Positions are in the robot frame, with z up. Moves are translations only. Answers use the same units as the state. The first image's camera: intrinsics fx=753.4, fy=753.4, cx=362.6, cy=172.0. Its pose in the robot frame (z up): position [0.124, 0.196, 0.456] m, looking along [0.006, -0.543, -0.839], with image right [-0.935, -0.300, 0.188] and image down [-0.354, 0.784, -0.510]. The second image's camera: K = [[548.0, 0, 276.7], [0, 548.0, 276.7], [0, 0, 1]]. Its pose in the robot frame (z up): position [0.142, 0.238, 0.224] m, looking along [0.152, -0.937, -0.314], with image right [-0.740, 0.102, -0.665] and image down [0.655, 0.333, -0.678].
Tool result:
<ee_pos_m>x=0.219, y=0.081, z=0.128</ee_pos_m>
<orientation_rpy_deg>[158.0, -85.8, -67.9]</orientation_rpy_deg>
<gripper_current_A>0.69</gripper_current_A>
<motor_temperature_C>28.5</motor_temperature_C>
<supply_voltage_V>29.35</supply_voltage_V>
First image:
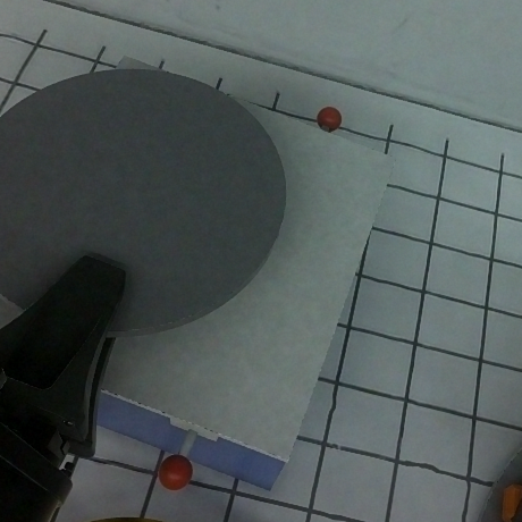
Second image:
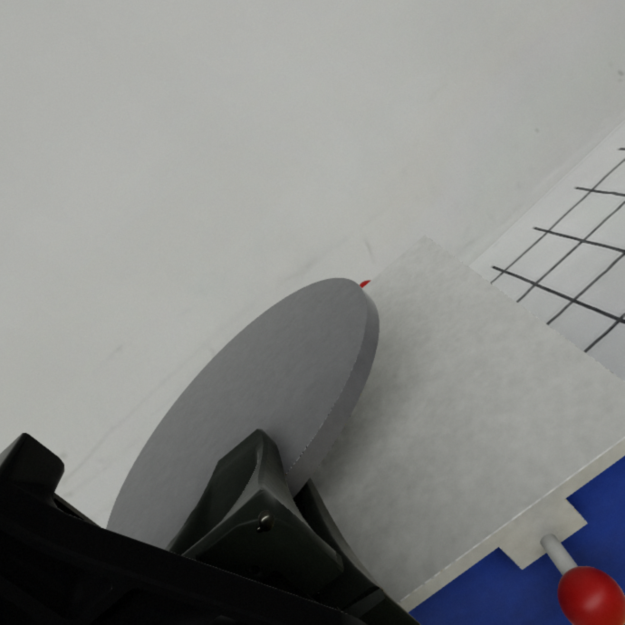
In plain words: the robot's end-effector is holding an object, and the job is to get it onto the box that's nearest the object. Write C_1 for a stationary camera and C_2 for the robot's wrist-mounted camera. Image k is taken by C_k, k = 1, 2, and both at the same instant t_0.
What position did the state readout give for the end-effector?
x=0.219, y=0.081, z=0.128
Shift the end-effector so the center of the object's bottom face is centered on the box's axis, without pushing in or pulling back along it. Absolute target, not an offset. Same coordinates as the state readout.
x=0.189, y=0.071, z=0.128
